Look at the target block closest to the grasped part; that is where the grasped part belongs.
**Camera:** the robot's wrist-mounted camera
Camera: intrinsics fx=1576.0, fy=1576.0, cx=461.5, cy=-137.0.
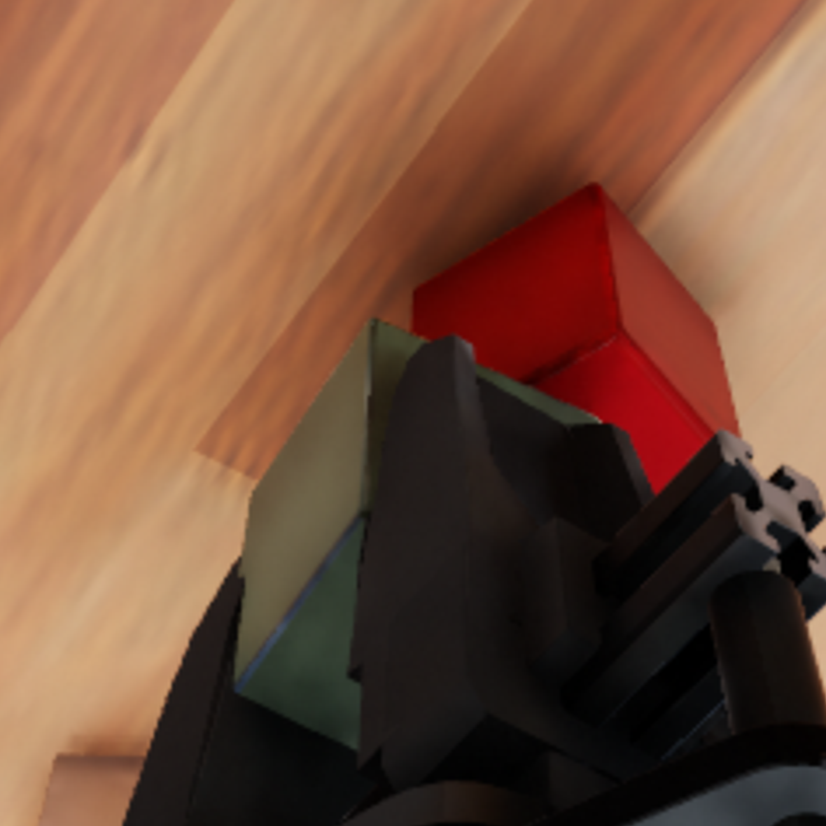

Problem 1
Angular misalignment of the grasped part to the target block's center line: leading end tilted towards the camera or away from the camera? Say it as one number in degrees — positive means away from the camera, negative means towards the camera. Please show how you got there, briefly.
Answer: If it were straight, the grasped part would be seen about 44° from end-on
It's seen about 43° from end-on
Its back end leans 44 - 43 = 1° towards the camera, so its leading end points away from the camera
=> 1
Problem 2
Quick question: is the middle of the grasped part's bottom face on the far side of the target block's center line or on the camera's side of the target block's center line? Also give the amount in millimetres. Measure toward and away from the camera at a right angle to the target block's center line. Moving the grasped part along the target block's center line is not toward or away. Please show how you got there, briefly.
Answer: Leading end at [423, 454], target block at [581, 471]
Gap along the axis ≈ 3.9 mm
Pushed straight on, it lands at [424, 429]
Its miss has a component of 48.2 px towards the camera
Scale that way ≈ 6.69 px/mm
Offset = 48.2 / 6.69 = 7.2 mm
=> Camera's side, 7.2 mm
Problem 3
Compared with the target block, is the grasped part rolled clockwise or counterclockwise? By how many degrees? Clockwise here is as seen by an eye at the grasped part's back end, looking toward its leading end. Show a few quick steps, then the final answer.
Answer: Across its leading end, its midline runs from [308, 404] to [534, 503]
Matched to the target block, that would run from [344, 371] to [498, 534]
So it's rolled about 24° counterclockwise
=> Counterclockwise, 24°
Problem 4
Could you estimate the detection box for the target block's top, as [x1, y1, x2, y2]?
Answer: [401, 328, 758, 603]
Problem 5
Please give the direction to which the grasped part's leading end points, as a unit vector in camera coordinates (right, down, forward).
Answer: [-0.02, -0.38, 0.93]
